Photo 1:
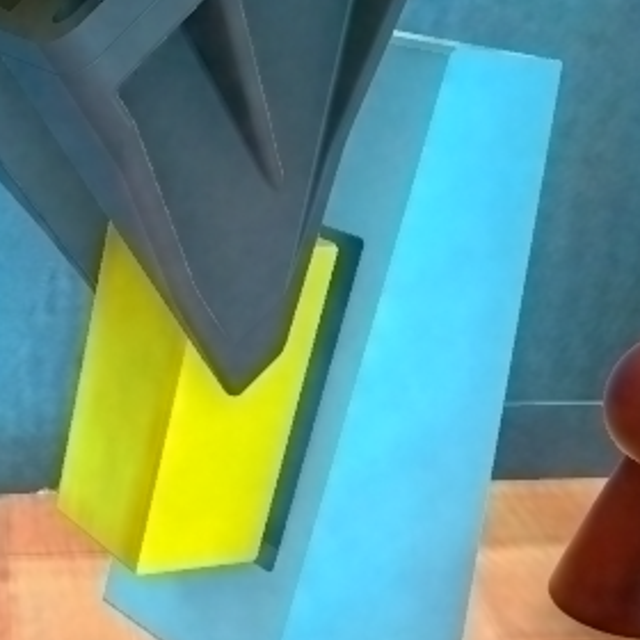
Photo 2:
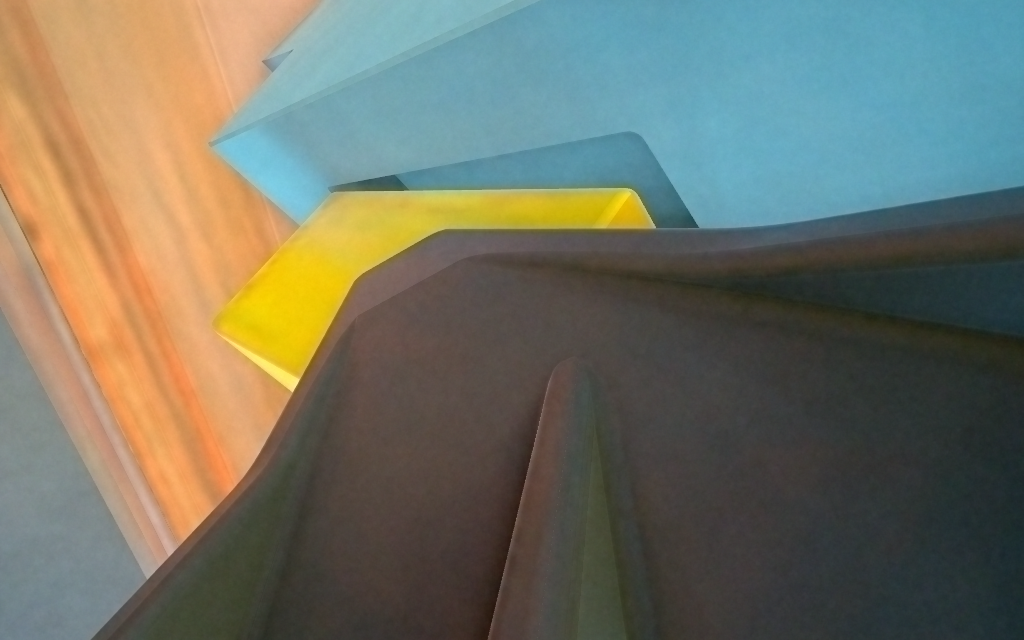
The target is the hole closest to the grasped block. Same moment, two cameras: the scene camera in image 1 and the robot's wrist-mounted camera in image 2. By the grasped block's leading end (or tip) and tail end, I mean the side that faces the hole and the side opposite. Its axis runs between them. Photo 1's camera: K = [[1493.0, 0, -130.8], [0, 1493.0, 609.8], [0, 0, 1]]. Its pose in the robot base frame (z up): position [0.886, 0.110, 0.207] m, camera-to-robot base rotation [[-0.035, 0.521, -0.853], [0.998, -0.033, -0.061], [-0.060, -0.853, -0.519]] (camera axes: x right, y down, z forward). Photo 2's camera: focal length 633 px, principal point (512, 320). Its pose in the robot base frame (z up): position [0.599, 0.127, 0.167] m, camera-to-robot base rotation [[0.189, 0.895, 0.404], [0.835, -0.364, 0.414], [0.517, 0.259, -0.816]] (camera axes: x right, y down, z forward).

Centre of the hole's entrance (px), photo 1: (257, 386)
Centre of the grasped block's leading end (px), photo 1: (248, 383)
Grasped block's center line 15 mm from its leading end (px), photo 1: (182, 387)
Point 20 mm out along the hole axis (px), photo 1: (174, 389)
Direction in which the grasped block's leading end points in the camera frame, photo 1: [0.90, -0.11, 0.41]
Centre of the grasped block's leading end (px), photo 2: (504, 266)
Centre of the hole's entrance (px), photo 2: (509, 251)
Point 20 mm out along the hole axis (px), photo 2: (430, 374)
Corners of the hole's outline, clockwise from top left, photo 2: (325, 187), (637, 129), (770, 341), (451, 305)
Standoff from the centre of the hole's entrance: 2.6 mm
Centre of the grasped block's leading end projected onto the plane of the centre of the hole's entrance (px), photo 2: (513, 251)
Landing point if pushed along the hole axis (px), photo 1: (258, 383)
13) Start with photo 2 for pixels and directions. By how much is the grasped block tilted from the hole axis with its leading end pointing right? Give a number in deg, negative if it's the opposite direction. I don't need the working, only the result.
5
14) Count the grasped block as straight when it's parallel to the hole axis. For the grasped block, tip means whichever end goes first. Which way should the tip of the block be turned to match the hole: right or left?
Left
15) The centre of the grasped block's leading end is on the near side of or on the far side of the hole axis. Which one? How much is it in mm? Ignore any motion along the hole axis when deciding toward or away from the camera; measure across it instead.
0.6 mm to the near side
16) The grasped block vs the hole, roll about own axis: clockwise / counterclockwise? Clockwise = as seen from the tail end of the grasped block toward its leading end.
Clockwise
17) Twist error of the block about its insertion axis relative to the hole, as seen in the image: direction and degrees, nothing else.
clockwise 2°
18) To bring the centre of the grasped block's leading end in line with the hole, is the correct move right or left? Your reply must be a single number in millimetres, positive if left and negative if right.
0.6
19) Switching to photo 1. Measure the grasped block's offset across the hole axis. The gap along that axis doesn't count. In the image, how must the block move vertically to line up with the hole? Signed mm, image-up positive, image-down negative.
-0.7 mm
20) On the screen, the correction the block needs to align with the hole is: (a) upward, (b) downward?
(b) downward
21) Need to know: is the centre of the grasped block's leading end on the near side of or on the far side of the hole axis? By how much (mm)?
0.4 mm to the near side
